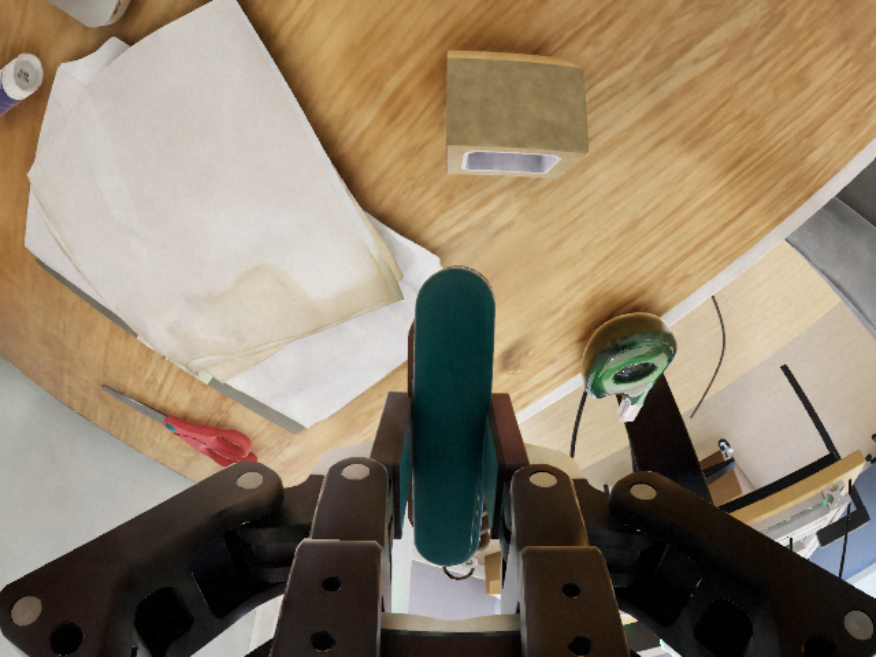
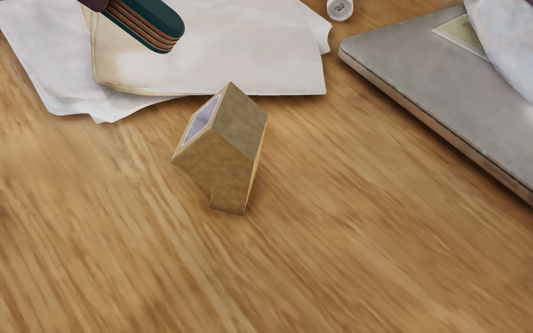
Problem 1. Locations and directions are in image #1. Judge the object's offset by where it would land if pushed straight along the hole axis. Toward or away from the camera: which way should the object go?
Away from the camera

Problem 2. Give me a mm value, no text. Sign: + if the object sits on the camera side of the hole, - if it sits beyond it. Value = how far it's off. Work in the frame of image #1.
16.3

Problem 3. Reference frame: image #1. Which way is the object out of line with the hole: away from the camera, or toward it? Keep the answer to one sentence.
It is out of line toward the camera.

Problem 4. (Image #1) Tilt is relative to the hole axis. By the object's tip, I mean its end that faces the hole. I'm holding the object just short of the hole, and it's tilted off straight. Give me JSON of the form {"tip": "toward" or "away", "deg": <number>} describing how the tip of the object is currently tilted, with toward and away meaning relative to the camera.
{"tip": "toward", "deg": 4}

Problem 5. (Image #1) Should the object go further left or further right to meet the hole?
right

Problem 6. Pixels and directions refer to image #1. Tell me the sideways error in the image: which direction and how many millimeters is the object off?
Left, 13.9 mm
